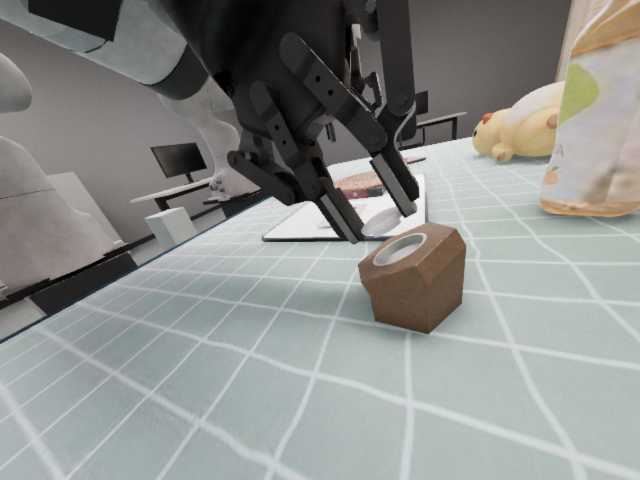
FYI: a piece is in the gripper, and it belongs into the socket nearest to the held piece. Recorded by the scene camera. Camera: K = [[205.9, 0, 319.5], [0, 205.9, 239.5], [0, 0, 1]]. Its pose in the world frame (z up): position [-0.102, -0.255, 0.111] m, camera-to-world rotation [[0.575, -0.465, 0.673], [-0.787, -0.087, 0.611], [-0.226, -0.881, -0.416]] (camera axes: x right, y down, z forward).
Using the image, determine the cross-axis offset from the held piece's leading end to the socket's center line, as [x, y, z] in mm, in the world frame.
[1.9, 2.0, -1.0]
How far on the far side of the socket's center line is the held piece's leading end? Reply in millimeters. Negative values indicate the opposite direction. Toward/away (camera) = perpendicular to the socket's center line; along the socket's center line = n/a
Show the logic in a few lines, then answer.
Leading end at (387, 228), socket at (398, 248)
Gap along the axis ≈ 15.9 mm
Pushed straight in, it lands at (400, 249)
Its miss has a component of 1.4 px towards the camera
Scale that way ≈ 0.5 px/mm
Offset = 1.4 / 0.5 = 2.8 mm
So: -2.8
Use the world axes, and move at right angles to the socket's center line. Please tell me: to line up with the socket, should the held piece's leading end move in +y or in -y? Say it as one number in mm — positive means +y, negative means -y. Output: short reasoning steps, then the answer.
Move right ≈ -0.9 mm, along [0.51, -0.77, 0.39]
Move away from the camera ≈ 2.7 mm, along [0.86, 0.45, -0.23]
y: -0.9 × -0.77 + 2.7 × 0.45 = 1.9 mm
So: 1.9
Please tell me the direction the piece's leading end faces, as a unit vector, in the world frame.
[-0.01, -0.46, -0.89]
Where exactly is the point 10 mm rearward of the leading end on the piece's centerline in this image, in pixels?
(378, 215)
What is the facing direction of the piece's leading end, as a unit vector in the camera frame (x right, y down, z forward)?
[0.56, 0.83, 0.08]
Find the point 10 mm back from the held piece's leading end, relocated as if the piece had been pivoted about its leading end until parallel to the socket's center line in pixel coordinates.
(378, 215)
